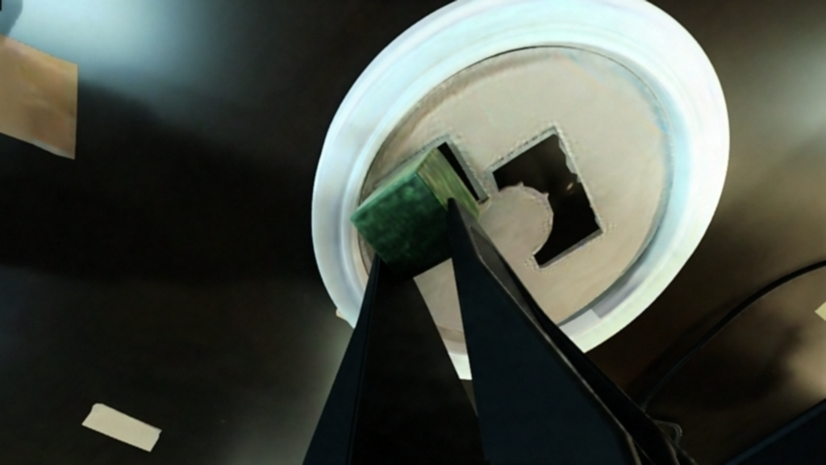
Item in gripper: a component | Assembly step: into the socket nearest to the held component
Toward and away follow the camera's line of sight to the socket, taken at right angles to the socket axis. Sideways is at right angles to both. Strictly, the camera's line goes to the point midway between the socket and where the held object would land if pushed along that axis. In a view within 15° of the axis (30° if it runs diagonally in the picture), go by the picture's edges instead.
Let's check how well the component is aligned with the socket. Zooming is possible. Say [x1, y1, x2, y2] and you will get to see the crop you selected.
[280, 90, 500, 310]
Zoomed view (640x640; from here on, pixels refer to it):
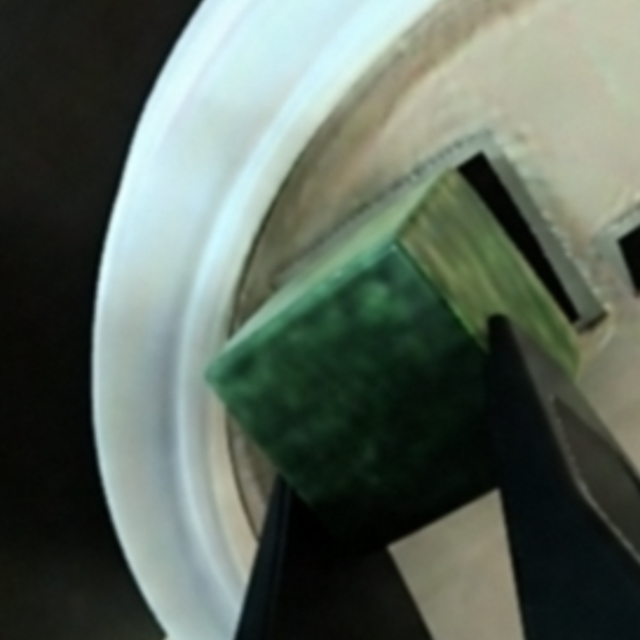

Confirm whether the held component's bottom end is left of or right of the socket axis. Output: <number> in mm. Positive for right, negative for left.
-1.9

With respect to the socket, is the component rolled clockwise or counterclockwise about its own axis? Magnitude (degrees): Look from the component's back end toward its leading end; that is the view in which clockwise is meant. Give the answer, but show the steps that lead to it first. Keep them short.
Across its leading end, its midline runs from [363, 224] to [496, 398]
Matched to the socket, that would run from [369, 220] to [490, 402]
So it's rolled about 4° counterclockwise
Final answer: counterclockwise, 4°

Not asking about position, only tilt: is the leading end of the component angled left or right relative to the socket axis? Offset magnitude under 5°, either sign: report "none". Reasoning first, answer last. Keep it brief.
Leading end at [431, 314]
20 mm back along its center line: [394, 378]
If it were straight, that would be at [461, 379]
The difference has a component of 59.5 px left
At about 8.68 px/mm, that's 59.5 / 8.68 = 6.9 mm
Its back end leans asin(6.9 / 20) = 20° that way, so its leading end points right
Final answer: right

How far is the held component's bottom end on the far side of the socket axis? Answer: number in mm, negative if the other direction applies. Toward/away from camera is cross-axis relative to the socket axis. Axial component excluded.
-3.1

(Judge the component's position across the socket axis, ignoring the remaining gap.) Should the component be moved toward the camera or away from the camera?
away from the camera

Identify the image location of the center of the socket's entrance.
[441, 302]

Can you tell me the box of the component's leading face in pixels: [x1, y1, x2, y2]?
[282, 157, 589, 447]

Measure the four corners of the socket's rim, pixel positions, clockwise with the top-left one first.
[262, 286], [484, 123], [609, 317], [404, 455]

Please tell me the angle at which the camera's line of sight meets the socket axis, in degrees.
24°

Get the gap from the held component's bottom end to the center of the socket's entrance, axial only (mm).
9.2 mm

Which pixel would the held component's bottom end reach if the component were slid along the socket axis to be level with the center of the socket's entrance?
[420, 289]
